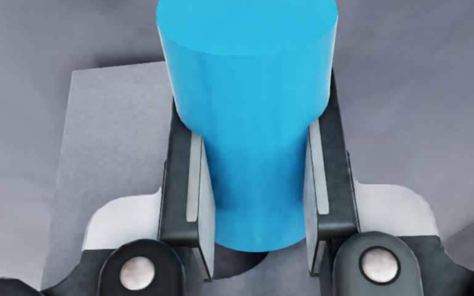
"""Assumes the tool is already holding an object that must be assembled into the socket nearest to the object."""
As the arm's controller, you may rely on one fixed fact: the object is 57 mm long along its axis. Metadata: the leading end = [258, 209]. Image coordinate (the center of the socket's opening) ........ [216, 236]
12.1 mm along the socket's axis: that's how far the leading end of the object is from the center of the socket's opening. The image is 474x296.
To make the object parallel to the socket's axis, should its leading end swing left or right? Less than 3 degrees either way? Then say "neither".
neither
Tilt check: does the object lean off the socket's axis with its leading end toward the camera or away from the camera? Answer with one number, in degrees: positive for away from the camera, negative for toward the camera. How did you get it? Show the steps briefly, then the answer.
Leading end at [258, 209]
50 mm back along its center line: [256, 46]
If it were straight, that would be at [249, 62]
The difference has a component of 15.3 px away from the camera
At about 4.23 px/mm, that's 15.3 / 4.23 = 3.6 mm
Its tail end leans asin(3.6 / 50) = 4° that way, so its leading end points toward the camera
So: -4
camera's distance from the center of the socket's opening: 12.8 cm
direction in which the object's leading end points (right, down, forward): [0.01, 0.61, 0.79]
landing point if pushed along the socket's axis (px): [259, 230]
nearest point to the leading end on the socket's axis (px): [211, 215]
